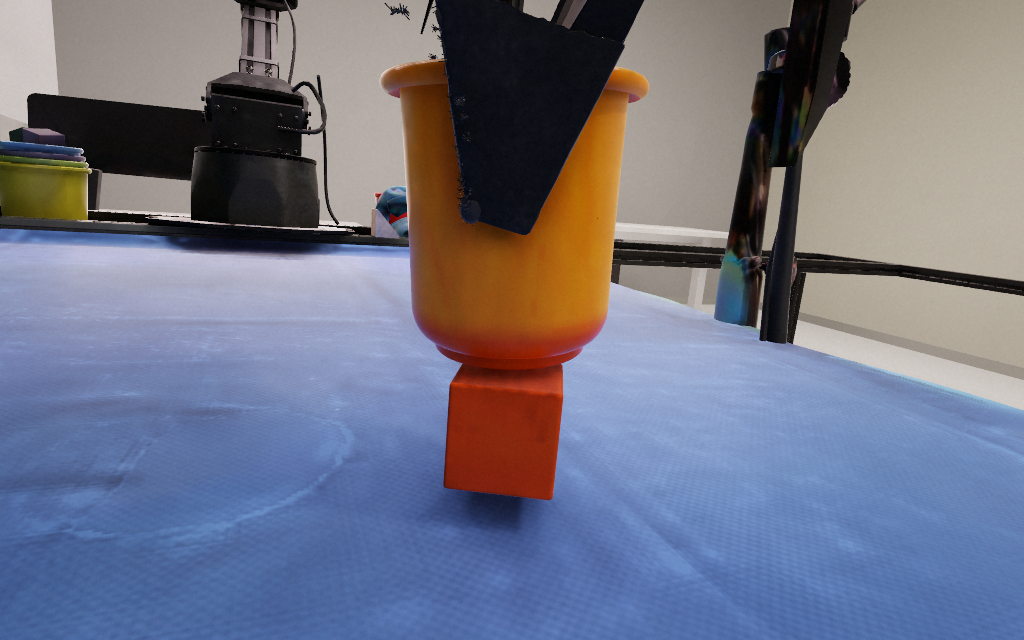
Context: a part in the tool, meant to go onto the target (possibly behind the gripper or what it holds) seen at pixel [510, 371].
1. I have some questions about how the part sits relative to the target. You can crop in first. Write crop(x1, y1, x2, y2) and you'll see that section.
crop(390, 200, 620, 430)
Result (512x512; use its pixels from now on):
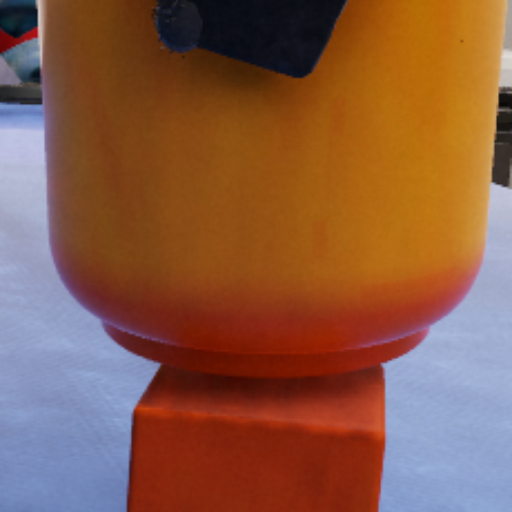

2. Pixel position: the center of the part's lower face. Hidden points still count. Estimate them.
(265, 320)

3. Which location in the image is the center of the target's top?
(269, 382)

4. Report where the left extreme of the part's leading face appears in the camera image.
(101, 315)

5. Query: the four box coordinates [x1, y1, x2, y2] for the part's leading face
[101, 273, 429, 379]

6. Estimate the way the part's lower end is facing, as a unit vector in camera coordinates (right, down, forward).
[-0.02, 0.96, 0.28]

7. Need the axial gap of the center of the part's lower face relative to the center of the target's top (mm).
3.0

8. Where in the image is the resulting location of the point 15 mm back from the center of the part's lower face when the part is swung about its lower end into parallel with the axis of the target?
(276, 192)

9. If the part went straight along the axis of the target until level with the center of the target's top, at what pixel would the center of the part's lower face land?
(263, 345)

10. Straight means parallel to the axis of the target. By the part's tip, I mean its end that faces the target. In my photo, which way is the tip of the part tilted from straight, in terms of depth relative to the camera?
Away from the camera

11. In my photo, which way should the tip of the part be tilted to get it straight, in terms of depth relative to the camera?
Toward the camera

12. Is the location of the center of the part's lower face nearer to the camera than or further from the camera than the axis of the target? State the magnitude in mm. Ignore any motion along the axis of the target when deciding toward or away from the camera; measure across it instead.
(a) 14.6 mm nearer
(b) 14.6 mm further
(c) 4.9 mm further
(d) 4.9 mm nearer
b
